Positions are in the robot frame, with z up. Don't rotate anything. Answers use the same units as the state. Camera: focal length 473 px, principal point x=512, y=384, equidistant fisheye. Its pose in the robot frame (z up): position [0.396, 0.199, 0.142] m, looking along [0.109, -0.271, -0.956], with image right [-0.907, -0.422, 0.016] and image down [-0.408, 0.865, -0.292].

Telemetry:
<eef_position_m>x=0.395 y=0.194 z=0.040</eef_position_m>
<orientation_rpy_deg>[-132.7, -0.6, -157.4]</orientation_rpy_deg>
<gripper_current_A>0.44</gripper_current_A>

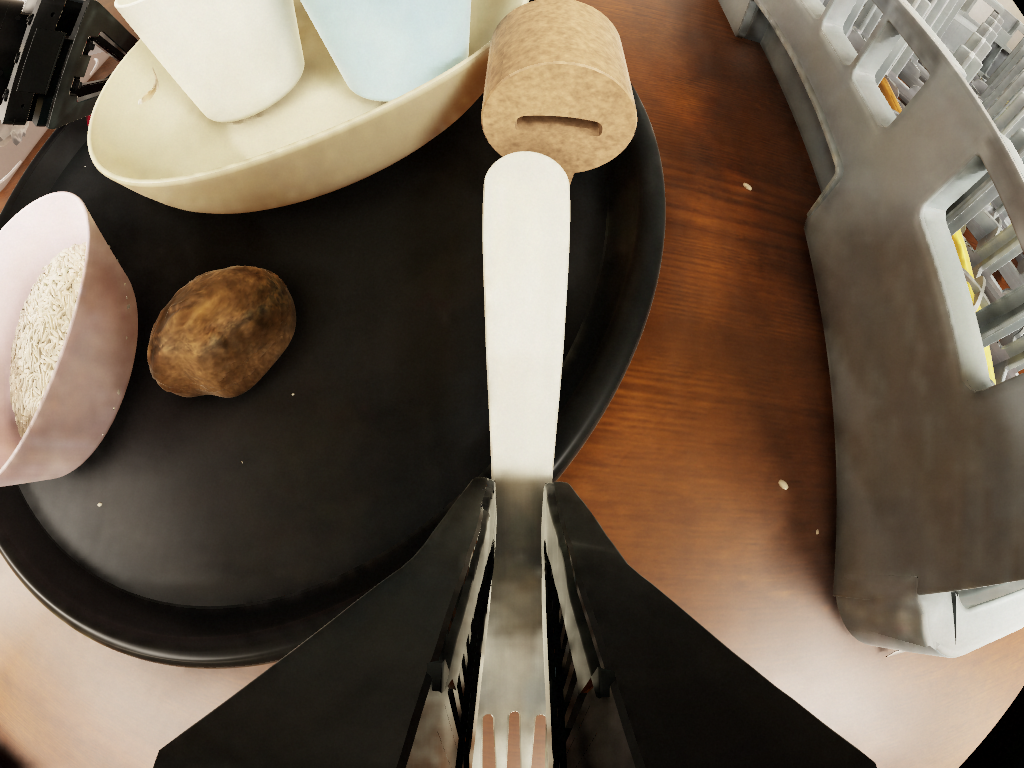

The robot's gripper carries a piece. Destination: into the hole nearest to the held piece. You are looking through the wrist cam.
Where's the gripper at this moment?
x=0.395 y=0.194 z=0.040
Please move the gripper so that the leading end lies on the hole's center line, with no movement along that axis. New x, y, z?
x=0.387 y=0.191 z=0.046
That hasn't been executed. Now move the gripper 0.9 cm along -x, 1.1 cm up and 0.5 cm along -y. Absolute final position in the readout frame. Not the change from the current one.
x=0.386 y=0.189 z=0.051
